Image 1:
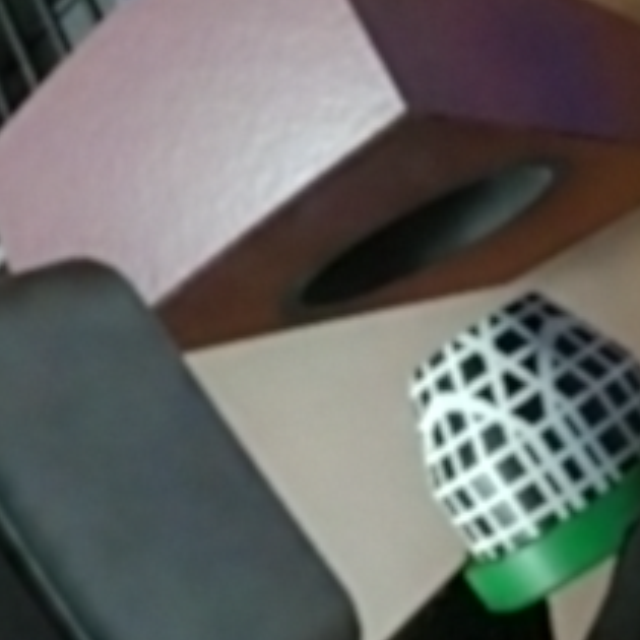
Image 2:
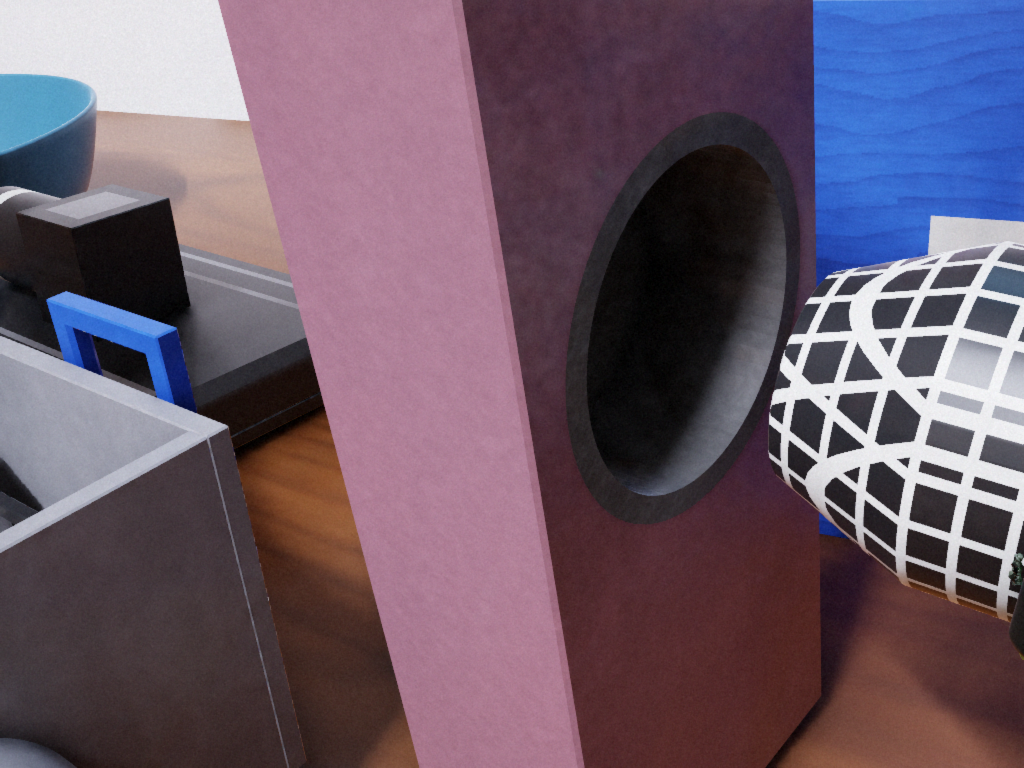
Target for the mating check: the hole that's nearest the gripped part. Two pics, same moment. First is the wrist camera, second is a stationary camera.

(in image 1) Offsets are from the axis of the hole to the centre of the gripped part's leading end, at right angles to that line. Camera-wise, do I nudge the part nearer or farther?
nearer

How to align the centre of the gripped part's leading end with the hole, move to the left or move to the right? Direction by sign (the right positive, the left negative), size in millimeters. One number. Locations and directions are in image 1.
0.5

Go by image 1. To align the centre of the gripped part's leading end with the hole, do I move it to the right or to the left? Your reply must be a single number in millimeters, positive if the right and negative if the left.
0.5

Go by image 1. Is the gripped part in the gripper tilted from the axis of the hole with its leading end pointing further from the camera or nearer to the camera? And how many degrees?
2° nearer

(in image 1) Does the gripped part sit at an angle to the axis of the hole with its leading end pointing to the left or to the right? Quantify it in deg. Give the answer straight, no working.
8° left

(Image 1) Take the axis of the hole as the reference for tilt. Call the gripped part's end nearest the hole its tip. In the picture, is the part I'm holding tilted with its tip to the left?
Yes
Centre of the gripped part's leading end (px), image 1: [472, 334]
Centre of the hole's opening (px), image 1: [426, 239]
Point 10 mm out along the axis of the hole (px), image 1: [455, 294]
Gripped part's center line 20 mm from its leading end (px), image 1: [544, 438]
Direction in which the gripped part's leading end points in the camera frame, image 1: [-0.57, -0.82, -0.02]
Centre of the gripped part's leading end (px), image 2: [811, 375]
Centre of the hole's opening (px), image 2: [696, 325]
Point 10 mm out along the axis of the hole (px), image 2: [767, 342]
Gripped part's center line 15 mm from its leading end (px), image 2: [941, 411]
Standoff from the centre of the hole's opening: 16.6 mm
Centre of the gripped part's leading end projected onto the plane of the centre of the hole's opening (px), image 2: [690, 344]
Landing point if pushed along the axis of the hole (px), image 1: [424, 243]

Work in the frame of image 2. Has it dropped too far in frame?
Yes

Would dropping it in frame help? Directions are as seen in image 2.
No
